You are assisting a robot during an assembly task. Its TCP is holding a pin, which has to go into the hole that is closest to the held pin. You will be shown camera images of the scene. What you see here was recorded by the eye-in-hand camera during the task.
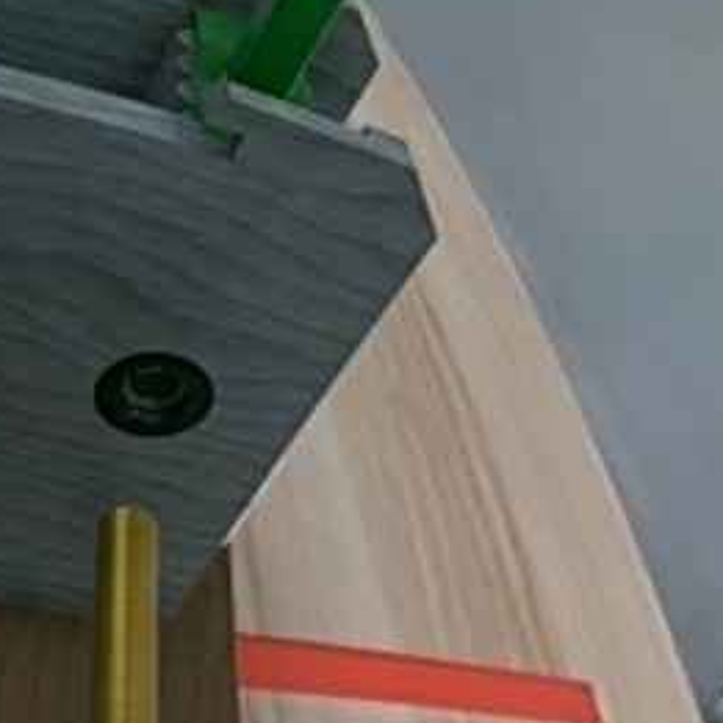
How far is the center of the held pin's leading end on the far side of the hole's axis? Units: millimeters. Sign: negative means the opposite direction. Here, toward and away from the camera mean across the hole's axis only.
-0.1
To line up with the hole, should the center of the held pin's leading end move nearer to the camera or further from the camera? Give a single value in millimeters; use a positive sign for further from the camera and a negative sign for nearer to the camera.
0.1
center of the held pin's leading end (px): [126, 524]
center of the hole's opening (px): [154, 395]
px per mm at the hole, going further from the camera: 4.8
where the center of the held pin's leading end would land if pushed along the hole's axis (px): [133, 394]
